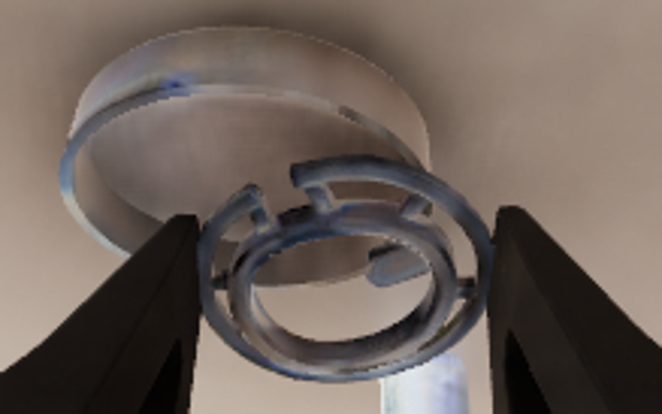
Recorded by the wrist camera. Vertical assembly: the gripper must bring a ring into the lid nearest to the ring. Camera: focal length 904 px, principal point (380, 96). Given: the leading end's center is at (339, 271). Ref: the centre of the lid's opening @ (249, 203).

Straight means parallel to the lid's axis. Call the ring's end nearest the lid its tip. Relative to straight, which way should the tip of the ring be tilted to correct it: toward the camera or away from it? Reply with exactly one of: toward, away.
toward

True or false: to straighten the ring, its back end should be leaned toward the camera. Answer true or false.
false

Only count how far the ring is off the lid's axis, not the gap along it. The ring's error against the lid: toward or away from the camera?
Away

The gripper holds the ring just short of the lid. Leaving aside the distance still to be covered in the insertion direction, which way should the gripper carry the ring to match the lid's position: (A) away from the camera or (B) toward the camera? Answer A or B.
B
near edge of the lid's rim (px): (248, 92)
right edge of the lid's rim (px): (420, 213)
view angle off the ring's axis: 46 deg
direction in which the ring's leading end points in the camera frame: [-0.01, -0.58, 0.82]
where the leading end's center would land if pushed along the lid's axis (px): (341, 223)
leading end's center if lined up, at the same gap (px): (243, 252)
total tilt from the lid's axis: 15 deg
